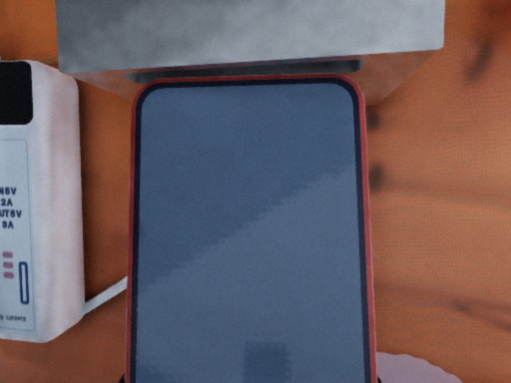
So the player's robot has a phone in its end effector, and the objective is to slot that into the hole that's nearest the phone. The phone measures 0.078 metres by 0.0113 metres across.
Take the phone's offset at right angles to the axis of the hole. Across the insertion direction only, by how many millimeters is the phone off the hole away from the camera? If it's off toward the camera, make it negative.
+4.6 mm
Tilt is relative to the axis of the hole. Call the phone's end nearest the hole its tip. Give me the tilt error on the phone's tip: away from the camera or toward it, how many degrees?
Away from the camera, 9°
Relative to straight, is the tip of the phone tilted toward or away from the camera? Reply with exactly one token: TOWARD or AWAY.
AWAY
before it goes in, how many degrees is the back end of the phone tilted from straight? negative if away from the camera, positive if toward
+9°
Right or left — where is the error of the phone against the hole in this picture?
Right
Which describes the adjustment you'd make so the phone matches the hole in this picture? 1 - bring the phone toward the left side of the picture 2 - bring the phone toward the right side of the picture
1
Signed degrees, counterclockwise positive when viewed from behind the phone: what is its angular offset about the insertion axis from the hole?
-7
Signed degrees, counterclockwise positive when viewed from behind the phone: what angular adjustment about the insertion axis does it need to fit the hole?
+7
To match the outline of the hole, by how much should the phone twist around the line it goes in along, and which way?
Anticlockwise, 7°.
